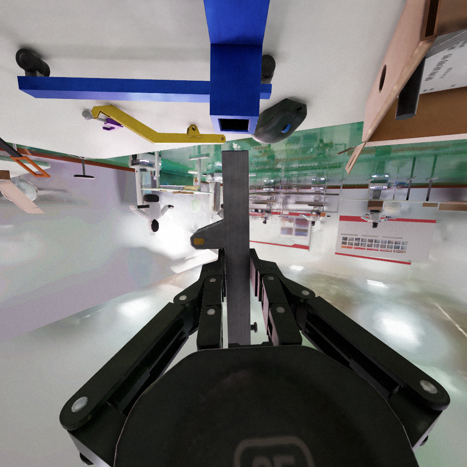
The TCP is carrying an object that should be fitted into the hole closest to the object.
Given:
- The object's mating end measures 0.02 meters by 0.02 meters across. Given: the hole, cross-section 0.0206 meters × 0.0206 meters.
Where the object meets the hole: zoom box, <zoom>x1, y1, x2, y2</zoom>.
<zoom>170, 110, 310, 250</zoom>
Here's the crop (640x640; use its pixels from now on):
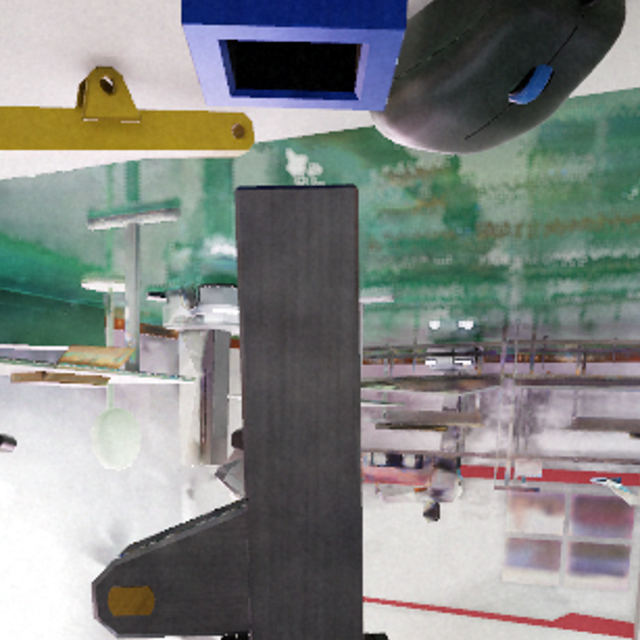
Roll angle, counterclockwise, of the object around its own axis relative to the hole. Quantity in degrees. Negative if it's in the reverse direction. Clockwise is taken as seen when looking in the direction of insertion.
-3
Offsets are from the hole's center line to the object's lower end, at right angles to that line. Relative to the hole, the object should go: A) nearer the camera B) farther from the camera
A
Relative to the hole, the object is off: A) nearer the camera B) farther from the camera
B
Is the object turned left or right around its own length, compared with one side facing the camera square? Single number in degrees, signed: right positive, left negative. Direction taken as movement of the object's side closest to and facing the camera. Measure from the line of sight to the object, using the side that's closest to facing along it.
+3
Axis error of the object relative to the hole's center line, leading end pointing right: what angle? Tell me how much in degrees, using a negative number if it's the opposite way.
-3
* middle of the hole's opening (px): [294, 72]
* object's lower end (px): [293, 199]
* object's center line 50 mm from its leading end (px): [300, 491]
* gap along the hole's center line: 18 mm
